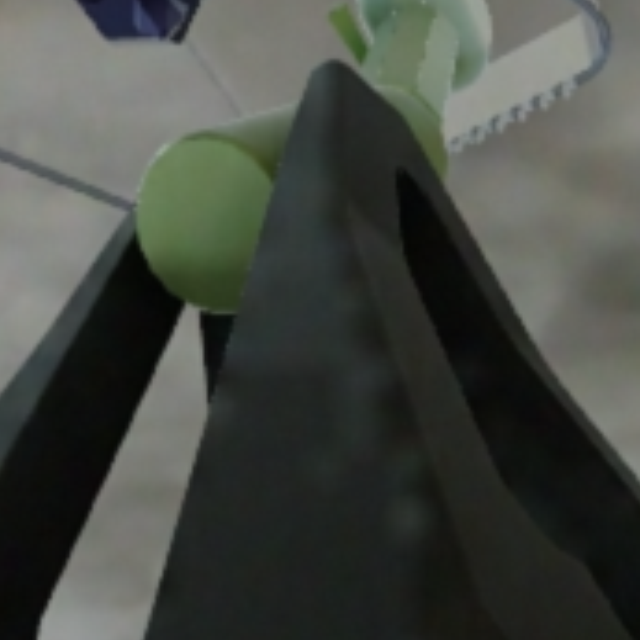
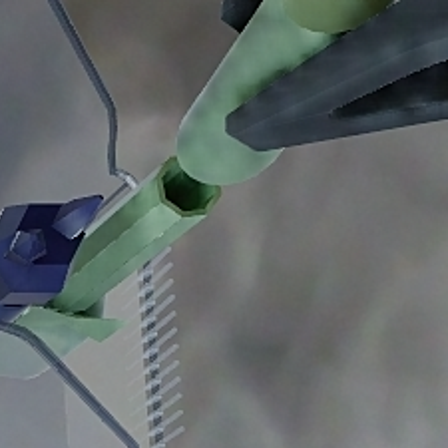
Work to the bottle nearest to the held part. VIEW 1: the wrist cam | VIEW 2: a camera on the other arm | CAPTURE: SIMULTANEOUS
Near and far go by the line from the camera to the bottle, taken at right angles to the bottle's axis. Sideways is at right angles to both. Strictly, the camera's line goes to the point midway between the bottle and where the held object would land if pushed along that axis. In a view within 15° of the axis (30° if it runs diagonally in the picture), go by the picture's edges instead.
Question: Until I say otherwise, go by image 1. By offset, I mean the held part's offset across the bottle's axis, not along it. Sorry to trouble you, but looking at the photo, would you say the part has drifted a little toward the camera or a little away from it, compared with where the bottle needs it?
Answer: toward
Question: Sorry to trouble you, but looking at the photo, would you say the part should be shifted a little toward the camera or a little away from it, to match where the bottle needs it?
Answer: away
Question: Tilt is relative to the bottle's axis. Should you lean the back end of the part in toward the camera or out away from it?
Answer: away
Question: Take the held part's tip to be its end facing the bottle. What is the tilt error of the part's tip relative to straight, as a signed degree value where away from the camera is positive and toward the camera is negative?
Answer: +11.2°
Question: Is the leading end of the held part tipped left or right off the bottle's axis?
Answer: right
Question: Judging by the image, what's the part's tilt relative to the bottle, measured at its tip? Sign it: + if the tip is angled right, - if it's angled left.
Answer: 17.1°
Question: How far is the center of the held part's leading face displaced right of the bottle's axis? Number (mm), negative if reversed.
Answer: -1
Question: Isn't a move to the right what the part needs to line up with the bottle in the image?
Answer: Yes
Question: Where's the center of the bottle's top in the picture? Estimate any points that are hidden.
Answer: (391, 131)
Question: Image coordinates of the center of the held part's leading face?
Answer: (376, 156)
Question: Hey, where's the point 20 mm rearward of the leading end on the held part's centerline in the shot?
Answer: (318, 180)
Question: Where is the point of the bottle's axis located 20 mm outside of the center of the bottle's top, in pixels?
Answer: (374, 189)
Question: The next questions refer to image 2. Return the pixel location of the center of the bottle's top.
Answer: (188, 185)
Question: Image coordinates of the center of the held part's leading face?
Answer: (229, 138)
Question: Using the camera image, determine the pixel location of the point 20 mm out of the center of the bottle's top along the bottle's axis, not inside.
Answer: (259, 126)
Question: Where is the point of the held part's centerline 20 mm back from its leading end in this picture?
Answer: (270, 80)
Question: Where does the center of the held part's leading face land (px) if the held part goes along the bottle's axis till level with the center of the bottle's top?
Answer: (178, 181)
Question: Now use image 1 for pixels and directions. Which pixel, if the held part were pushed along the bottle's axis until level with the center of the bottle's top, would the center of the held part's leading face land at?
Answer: (388, 116)
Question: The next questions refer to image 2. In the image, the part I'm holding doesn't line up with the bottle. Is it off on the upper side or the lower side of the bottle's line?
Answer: upper
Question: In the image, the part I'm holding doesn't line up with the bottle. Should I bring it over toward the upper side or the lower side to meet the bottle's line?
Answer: lower
